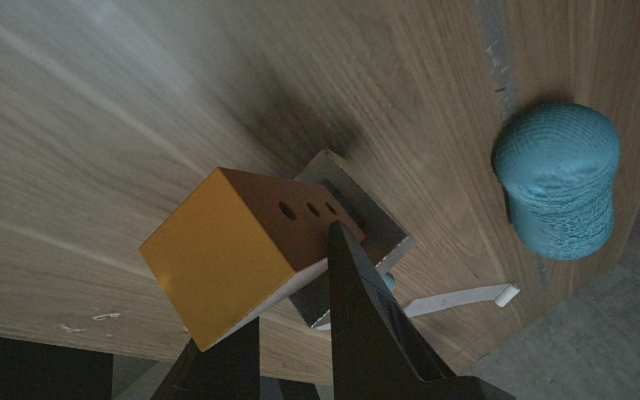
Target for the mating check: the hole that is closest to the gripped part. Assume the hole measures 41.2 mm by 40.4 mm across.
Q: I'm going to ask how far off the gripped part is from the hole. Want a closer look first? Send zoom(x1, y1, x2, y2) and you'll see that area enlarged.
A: zoom(90, 20, 420, 350)
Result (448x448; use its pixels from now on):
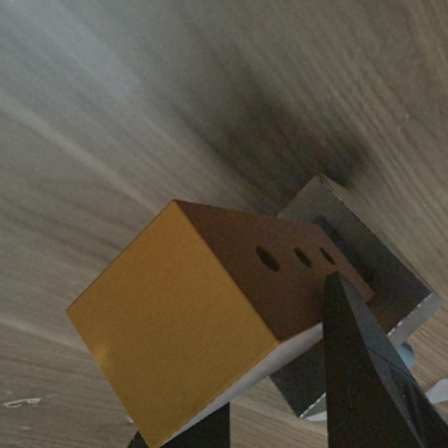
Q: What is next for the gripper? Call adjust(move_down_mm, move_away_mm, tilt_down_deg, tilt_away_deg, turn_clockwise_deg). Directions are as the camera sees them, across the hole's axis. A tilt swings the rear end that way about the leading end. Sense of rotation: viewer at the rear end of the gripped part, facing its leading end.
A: adjust(-6.2, 3.8, -10, 8, -5)
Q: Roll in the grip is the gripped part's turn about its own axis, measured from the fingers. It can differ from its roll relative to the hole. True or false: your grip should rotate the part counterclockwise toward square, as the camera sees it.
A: False
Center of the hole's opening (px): (315, 274)
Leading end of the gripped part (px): (312, 287)
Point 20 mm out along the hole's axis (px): (297, 266)
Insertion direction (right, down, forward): [0.39, 0.22, 0.90]
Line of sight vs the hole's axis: 24°
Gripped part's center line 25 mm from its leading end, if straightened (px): (287, 279)
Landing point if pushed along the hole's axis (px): (318, 289)
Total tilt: 13°
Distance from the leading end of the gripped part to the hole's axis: 7.3 mm
